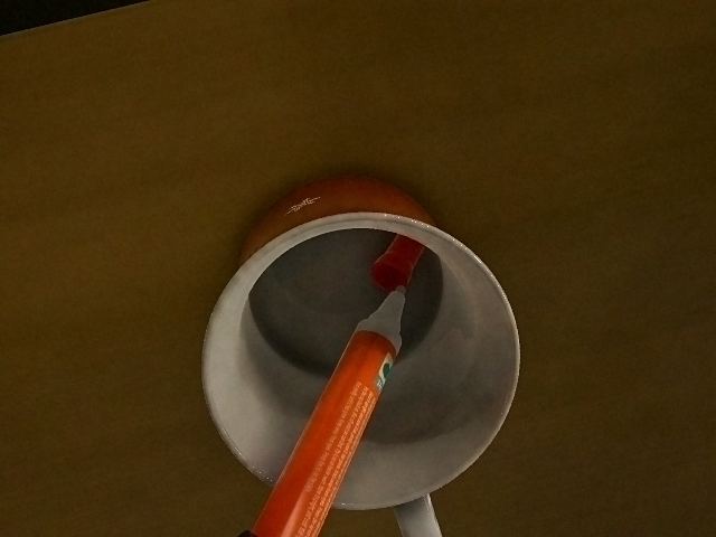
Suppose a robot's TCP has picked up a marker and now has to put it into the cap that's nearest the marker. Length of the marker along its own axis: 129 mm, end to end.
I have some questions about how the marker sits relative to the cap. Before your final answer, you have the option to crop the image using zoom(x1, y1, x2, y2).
zoom(360, 230, 480, 350)
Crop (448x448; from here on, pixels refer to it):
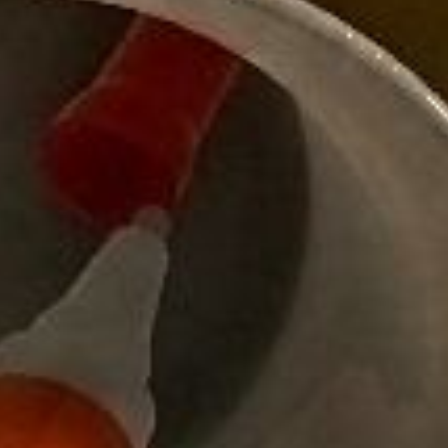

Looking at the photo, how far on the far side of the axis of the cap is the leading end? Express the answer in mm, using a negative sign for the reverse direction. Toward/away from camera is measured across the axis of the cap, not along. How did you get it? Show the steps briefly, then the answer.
Leading end at (155, 214), cap at (107, 175)
Gap along the axis ≈ 4.4 mm
Pushed straight in, it lands at (172, 186)
Its miss has a component of 24.0 px towards the camera
Scale that way ≈ 6.58 px/mm
Offset = 24.0 / 6.58 = 3.6 mm
=> -3.6

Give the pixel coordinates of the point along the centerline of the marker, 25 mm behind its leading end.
(70, 395)

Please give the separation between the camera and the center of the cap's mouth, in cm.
22.8 cm

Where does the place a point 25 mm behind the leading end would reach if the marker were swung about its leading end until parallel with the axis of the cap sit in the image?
(53, 389)
